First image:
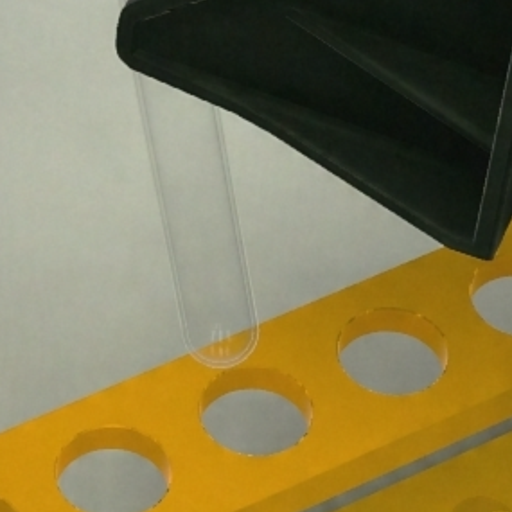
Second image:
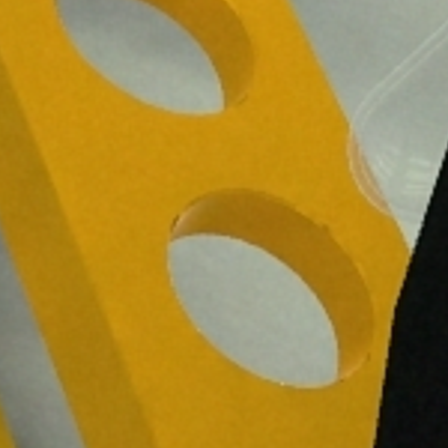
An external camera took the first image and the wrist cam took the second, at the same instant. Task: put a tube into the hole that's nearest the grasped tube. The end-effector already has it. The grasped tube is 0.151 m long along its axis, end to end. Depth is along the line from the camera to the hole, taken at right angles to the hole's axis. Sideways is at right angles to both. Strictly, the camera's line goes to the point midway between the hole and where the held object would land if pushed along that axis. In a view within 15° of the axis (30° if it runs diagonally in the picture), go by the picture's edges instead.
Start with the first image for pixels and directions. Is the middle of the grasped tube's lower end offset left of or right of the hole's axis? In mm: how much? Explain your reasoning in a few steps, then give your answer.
Leading end at [225, 359], hole at [255, 409]
Gap along the axis ≈ 9.8 mm
Pushed straight in, it lands at [223, 391]
Its miss has a component of 34.2 px left
Scale that way ≈ 5.09 px/mm
Offset = 34.2 / 5.09 = 6.7 mm
So: 6.7 mm left
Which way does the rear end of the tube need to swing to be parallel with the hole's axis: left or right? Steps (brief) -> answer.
Leading end at [225, 359]
50 mm back along its center line: [187, 151]
If it were straight, that would be at [240, 187]
The difference has a component of 57.0 px left
At about 5.41 px/mm, that's 57.0 / 5.41 = 10.5 mm
Its rear end leans asin(10.5 / 50) = 12° that way, so its leading end points right
So: right
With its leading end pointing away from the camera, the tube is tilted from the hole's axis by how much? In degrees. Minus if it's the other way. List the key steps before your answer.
Leading end at [225, 359]
50 mm back along its center line: [187, 151]
If it were straight, that would be at [240, 187]
The difference has a component of 38.8 px away from the camera
At about 3.97 px/mm, that's 38.8 / 3.97 = 9.8 mm
Its rear end leans asin(9.8 / 50) = 11° that way, so its leading end points towards the camera
So: -11
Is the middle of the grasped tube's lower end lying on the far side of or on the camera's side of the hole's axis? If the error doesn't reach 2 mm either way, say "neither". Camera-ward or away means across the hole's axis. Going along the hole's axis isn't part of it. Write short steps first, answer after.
The first image: leading end at [225, 359], hole at [255, 409]
The second image: leading end at [373, 195], hole at [276, 285]
Let g be the gap along the axis, d the offset away from the first image's camera, and s the offset to the right in the first image
s ≈ -6.7 mm
In the first image it looks 9.2 mm out along the axis: 0.63 g + 0.78 d + 0.01 s = 9.2
In the second image it looks 1.3 mm across the axis (right is positive): 0.94 d + 0.35 s = 1.3
Solving: g = 9.9 mm, d = 3.9 mm
So: far side
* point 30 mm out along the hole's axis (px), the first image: [265, 311]
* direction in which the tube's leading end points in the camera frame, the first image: [0.11, 0.79, 0.60]
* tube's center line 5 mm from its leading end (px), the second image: [409, 163]
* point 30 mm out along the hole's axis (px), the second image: [445, 92]
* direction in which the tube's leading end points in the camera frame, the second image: [-0.72, 0.63, 0.28]
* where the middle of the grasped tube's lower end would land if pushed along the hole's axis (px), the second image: [321, 253]
